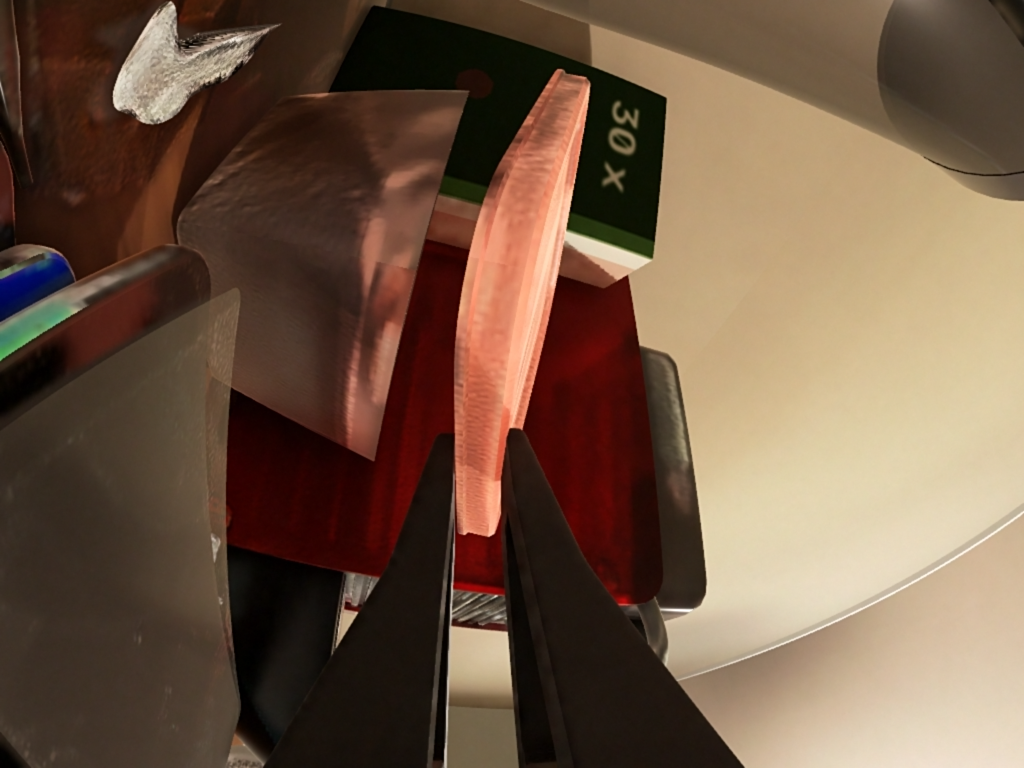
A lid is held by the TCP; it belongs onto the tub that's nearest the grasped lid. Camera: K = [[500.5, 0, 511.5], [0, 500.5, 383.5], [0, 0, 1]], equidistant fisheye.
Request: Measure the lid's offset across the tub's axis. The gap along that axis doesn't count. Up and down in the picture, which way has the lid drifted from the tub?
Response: Up
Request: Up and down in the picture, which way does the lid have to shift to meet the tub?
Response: Down
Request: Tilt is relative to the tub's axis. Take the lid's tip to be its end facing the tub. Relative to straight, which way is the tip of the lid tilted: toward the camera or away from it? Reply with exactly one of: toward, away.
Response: away
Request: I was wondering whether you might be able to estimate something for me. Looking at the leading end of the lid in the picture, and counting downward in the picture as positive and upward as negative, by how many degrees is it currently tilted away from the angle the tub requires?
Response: +3.5°
